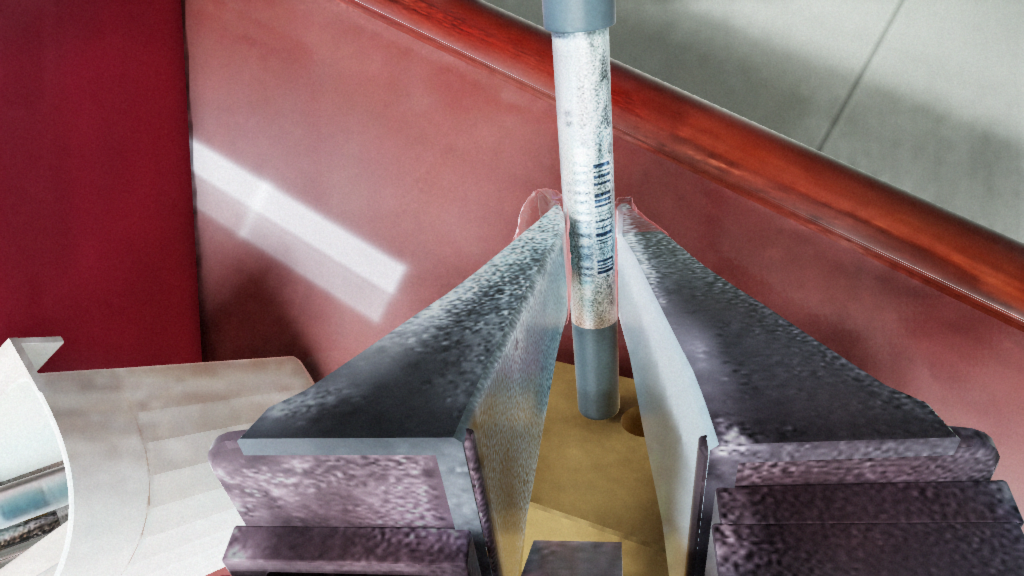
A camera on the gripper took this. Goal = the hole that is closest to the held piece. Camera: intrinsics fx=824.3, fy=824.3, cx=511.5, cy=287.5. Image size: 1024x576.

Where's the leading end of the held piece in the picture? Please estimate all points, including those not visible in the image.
(598, 409)
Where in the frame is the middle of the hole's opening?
(647, 420)
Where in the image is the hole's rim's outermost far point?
(646, 404)
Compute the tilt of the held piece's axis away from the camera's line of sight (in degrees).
53 degrees
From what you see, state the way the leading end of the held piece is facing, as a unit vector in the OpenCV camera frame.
[0.09, 0.88, 0.47]
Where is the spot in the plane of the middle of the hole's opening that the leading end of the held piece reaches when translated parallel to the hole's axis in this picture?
(599, 417)
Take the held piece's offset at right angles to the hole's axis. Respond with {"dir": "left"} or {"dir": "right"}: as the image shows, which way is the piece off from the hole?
{"dir": "left"}
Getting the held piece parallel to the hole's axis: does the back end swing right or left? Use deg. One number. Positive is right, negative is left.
-1
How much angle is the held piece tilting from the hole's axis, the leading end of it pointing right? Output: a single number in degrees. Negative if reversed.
-1
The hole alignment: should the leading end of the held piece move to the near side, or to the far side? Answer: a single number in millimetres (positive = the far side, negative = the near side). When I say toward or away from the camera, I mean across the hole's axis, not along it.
-1.5
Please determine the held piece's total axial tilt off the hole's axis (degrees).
1 degree
